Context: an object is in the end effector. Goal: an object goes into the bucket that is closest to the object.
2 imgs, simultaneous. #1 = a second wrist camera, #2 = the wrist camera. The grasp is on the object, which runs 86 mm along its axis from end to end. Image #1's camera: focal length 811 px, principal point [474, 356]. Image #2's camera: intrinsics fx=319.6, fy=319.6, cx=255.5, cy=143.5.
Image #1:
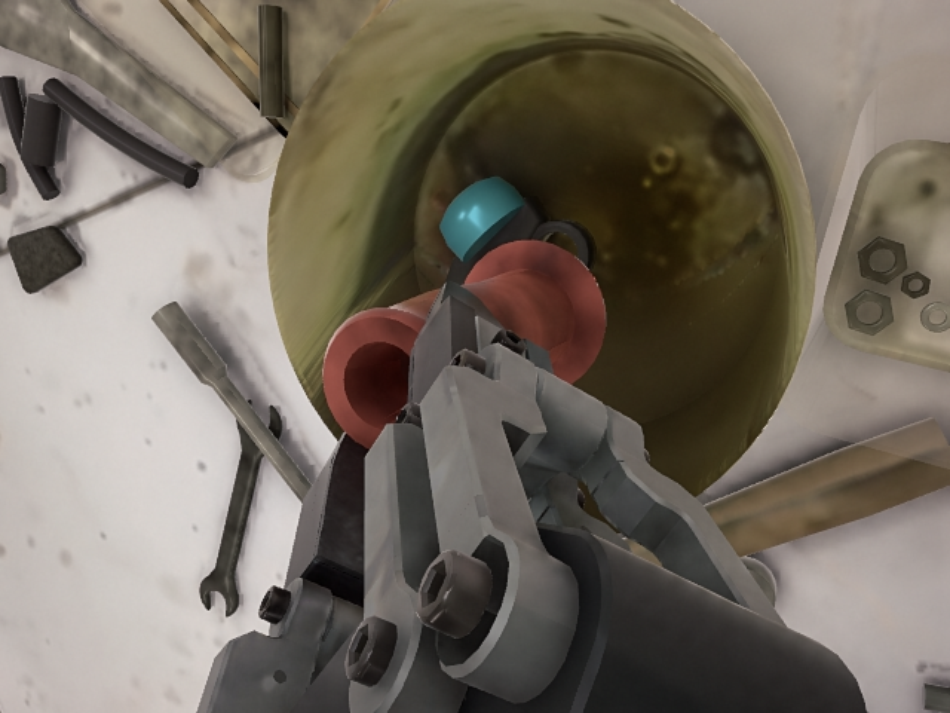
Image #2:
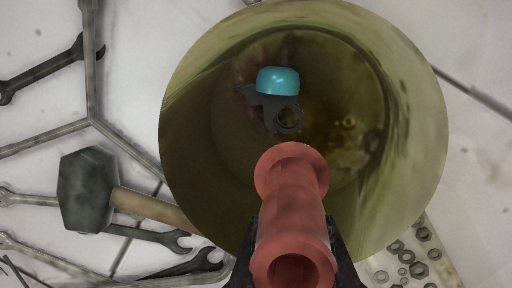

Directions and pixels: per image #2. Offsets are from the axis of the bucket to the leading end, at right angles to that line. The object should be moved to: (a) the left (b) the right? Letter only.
b
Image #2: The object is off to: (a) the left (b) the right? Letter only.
a
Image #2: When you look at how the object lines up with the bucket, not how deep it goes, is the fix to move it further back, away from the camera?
No
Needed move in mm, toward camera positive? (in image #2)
14.5 mm
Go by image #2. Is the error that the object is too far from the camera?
Yes
